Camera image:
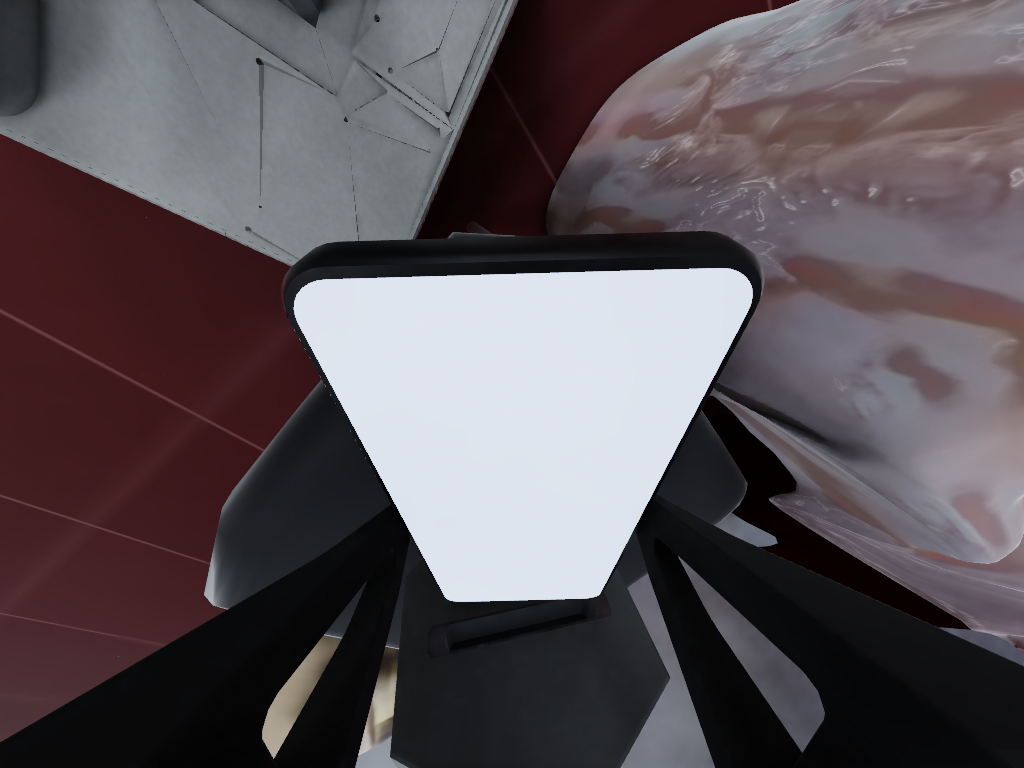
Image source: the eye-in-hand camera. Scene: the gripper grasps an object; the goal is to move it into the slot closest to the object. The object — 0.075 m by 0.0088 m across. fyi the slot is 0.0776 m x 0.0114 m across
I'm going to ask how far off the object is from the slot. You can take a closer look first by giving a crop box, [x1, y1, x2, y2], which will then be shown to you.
[280, 70, 890, 680]
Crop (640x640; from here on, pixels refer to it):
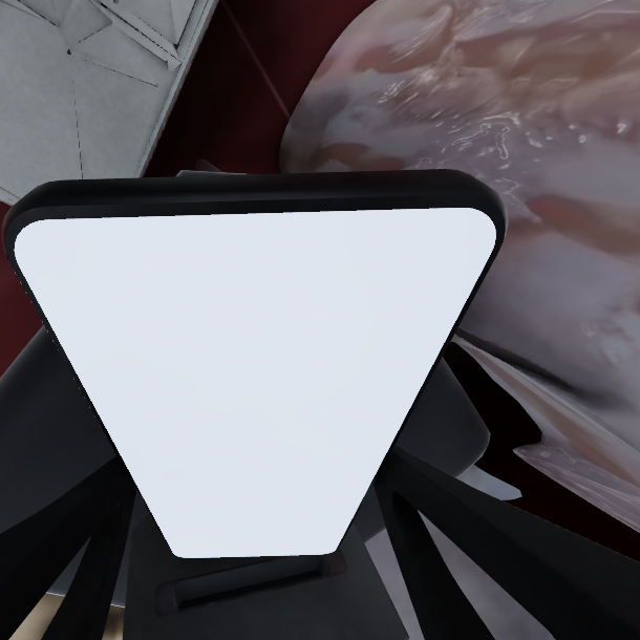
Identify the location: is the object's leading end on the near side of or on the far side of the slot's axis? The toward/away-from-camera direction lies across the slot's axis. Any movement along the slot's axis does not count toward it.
far side
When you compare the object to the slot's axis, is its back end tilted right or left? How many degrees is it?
0 degrees
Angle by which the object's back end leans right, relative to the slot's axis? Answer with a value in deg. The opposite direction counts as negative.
0
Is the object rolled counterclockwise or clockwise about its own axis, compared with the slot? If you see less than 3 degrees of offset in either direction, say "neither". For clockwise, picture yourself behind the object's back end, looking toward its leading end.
clockwise
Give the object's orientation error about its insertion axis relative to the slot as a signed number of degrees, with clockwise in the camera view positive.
10°
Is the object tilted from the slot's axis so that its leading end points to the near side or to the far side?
far side
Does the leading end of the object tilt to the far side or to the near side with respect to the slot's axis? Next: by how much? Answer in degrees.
12 degrees to the far side
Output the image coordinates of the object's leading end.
[254, 547]
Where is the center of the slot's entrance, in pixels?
[254, 578]
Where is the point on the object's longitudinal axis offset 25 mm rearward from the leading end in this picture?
[254, 528]
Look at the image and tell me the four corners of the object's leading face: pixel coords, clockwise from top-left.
[184, 539], [323, 535], [327, 555], [182, 559]
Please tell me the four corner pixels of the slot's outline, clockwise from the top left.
[173, 583], [324, 549], [333, 573], [173, 611]
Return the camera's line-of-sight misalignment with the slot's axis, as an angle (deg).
24
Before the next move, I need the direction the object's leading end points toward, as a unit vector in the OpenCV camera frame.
[0.02, 0.74, 0.67]
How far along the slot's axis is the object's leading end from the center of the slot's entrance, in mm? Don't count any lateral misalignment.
23.0 mm
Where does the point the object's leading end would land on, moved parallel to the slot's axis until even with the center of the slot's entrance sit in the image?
[253, 572]
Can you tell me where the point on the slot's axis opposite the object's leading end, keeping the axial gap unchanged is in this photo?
[254, 552]
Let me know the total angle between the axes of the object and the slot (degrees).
12
